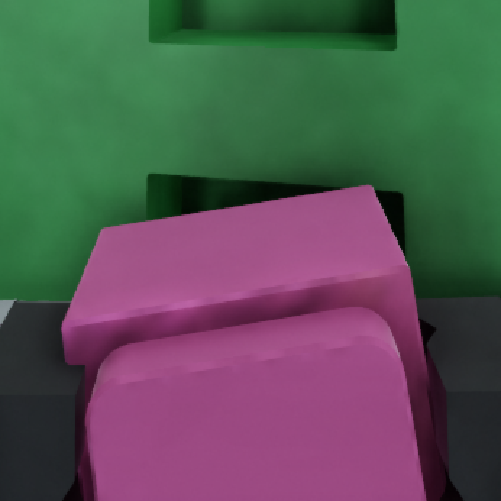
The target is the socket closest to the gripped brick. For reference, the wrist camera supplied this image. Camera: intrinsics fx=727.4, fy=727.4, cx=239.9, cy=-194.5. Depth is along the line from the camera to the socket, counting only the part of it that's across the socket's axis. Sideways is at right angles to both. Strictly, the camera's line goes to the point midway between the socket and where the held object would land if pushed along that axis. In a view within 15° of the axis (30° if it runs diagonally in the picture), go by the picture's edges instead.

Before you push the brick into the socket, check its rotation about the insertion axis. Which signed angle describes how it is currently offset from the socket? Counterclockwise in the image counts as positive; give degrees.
+8°
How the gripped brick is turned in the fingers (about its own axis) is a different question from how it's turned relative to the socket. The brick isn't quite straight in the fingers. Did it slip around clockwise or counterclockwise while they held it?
It slipped around counterclockwise, 8 degrees.
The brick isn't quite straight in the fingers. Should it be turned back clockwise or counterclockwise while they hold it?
It should be turned back clockwise, 8 degrees.
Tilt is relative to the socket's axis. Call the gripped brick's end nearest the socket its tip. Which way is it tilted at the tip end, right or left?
left
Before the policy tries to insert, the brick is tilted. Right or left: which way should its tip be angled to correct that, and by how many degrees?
Right, 14 degrees
